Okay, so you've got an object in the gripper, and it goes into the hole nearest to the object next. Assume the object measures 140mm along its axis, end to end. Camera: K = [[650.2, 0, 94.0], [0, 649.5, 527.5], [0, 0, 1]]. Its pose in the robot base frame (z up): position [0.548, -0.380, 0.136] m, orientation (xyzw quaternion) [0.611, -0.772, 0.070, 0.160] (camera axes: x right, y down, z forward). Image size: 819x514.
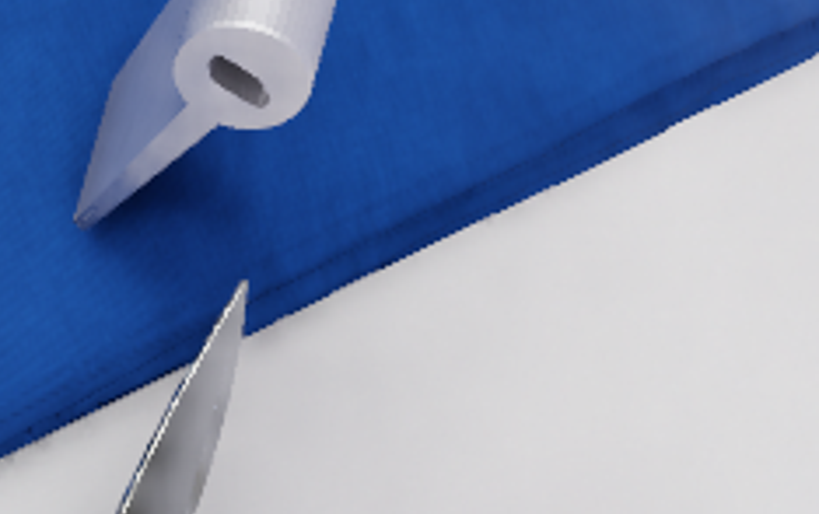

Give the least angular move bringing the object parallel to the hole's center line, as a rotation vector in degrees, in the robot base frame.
[3, 5, 3]
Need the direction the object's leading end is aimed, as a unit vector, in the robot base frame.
[0.84, -0.53, 0.10]
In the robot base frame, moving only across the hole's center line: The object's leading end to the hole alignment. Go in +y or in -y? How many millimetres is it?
+y, 6.6 mm
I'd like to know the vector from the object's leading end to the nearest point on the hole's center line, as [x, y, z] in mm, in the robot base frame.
[3.7, 6.6, -1.6]
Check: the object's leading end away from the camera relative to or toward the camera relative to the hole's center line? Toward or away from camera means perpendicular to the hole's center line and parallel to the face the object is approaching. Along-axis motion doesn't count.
away
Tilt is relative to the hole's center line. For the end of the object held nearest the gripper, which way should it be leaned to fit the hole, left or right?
right
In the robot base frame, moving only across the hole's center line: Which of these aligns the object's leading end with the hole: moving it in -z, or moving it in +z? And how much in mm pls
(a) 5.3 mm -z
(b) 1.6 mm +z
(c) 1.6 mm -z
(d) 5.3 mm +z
c
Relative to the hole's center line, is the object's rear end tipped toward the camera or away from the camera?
away
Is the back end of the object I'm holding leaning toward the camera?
No.
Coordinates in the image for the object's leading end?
[245, 281]
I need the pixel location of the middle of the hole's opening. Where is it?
[239, 82]
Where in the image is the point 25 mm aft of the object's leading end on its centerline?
[174, 464]
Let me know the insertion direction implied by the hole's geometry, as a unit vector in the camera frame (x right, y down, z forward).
[0.27, -0.96, 0.01]
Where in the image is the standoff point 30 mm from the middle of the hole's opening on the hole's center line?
[175, 309]
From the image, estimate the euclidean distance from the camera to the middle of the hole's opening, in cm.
10.2 cm
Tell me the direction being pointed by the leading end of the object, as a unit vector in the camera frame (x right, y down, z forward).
[0.35, -0.93, -0.07]
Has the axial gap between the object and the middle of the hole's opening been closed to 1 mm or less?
no
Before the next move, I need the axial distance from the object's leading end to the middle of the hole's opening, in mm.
23.7 mm
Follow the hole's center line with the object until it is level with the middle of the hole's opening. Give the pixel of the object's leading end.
[295, 104]
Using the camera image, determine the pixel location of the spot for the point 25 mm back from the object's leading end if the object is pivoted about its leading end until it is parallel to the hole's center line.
[192, 468]
